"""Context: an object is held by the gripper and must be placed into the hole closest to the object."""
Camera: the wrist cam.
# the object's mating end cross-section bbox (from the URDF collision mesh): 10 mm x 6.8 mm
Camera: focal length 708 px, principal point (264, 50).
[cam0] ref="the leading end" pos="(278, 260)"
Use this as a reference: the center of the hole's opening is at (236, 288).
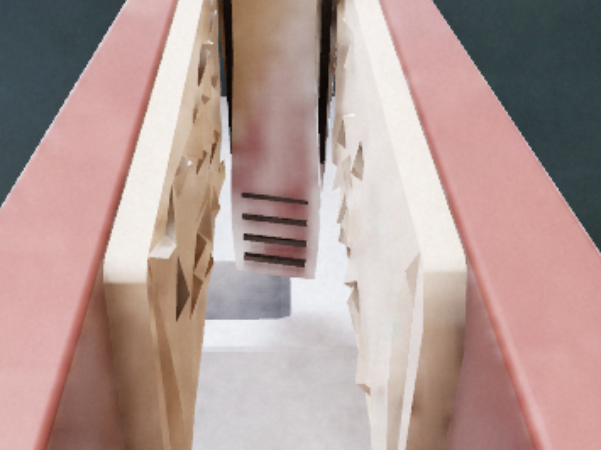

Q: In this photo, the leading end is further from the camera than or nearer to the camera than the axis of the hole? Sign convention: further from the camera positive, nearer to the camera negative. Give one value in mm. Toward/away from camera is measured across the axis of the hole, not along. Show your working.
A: Leading end at (278, 260), hole at (236, 288)
Gap along the axis ≈ 10.9 mm
Pushed straight in, it lands at (279, 329)
Its miss has a component of 42.0 px nearer to the camera
Scale that way ≈ 5.25 px/mm
Offset = 42.0 / 5.25 = 8.0 mm
=> -8.0

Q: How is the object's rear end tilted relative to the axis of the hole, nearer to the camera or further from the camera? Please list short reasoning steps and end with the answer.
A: If it were straight, the object would be seen about 52° from end-on
It's seen about 37° from end-on
Its rear end leans 52 - 37 = 15° nearer to the camera, so its leading end points further from the camera
=> nearer

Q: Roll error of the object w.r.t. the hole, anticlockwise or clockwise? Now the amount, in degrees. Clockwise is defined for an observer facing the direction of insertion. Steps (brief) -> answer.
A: Across its leading end, its midline runs from (241, 255) to (316, 265)
Matched to the hole, that would run from (240, 260) to (317, 260)
So it's rolled about 8° clockwise
=> 8° clockwise

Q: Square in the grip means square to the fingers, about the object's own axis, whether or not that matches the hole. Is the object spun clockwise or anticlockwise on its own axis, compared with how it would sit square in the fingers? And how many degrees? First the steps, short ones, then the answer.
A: Across its leading end, its midline runs from (241, 255) to (316, 265)
Square in the fingers, that would run from (240, 260) to (317, 260)
So it's rolled about 9° clockwise
=> 9° clockwise

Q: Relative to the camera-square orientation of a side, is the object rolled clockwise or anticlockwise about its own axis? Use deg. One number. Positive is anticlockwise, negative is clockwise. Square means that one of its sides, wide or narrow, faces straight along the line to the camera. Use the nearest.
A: -8

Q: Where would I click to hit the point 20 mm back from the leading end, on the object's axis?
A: (278, 142)

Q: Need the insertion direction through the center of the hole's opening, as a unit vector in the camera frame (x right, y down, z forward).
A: [0.01, 0.93, 0.37]

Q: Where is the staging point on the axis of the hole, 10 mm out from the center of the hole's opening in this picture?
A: (234, 228)

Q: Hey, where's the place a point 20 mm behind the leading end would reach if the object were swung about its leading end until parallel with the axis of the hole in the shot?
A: (277, 115)

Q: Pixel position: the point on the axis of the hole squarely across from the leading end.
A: (234, 223)
